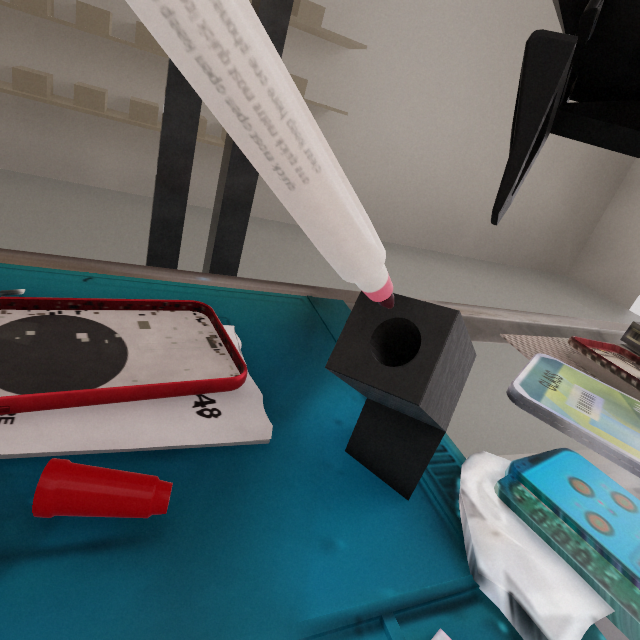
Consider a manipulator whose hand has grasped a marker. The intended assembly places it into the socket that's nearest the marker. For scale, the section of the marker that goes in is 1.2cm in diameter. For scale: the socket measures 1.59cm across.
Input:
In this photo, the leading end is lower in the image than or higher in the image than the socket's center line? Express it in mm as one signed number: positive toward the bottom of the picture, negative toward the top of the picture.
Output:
-1.6
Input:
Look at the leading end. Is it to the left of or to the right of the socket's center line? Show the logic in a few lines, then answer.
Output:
Leading end at [390, 306], socket at [394, 341]
Gap along the axis ≈ 20.5 mm
Pushed straight in, it lands at [410, 334]
Its miss has a component of 16.0 px to the right
Scale that way ≈ 3.28 px/mm
Offset = 16.0 / 3.28 = 4.9 mm
So: Right
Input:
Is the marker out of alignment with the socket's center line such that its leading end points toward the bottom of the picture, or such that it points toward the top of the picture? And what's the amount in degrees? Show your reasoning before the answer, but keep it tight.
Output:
Leading end at [390, 306]
50 mm back along its center line: [300, 169]
If it were straight, that would be at [305, 182]
The difference has a component of 15.6 px toward the top of the picture
At about 4.51 px/mm, that's 15.6 / 4.51 = 3.5 mm
Its rear end leans asin(3.5 / 50) = 4° that way, so its leading end points toward the bottom of the picture
So: 4° down
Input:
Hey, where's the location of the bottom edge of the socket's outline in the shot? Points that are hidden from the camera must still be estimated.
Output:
[397, 366]
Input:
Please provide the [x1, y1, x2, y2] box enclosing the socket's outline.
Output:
[369, 317, 421, 366]
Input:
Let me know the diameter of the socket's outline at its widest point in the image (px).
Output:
53
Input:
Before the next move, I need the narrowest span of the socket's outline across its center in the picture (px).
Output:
48
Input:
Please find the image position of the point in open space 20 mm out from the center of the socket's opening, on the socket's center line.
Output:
[374, 315]
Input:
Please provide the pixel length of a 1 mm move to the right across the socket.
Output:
3.2
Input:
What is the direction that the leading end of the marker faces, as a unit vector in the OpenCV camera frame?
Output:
[0.44, 0.44, 0.78]
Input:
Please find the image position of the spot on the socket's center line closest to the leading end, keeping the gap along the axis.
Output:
[373, 315]
